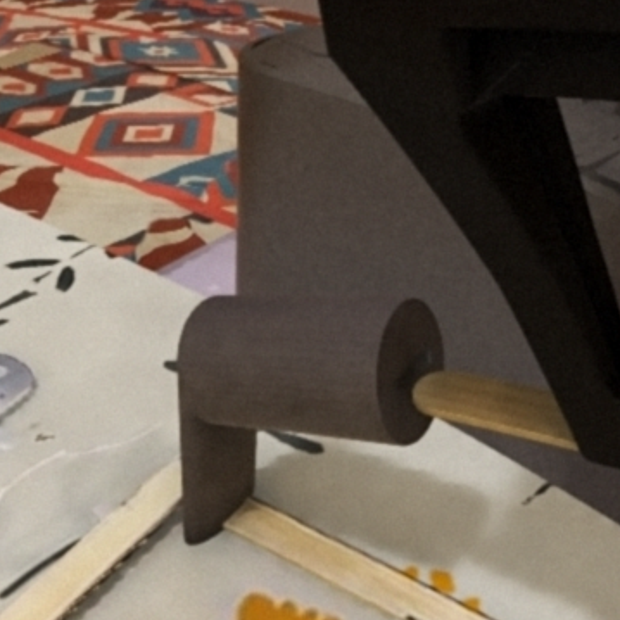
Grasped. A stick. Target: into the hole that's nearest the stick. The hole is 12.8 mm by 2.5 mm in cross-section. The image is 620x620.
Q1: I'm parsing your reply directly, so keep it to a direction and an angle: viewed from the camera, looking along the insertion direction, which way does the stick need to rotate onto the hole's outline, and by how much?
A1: clockwise 7°
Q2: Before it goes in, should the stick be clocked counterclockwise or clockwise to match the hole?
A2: clockwise
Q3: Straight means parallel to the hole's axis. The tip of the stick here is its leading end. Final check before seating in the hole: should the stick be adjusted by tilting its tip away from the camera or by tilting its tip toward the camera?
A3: It should be adjusted by tilting its tip 3° away from the camera.
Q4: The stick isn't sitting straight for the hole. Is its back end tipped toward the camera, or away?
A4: Away
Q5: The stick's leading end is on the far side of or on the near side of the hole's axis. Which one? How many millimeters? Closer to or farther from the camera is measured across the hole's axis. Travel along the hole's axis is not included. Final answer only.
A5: Near side, 1 mm
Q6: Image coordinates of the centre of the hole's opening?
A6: [412, 372]
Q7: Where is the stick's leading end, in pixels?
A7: [416, 387]
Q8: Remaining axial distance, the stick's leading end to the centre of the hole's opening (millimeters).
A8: 2 mm
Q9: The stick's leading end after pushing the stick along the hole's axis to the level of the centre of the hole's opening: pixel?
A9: [408, 386]
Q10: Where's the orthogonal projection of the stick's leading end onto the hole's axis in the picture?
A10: [420, 372]
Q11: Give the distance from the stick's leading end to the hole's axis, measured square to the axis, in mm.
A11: 3 mm
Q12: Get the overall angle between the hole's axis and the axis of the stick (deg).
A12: 7°
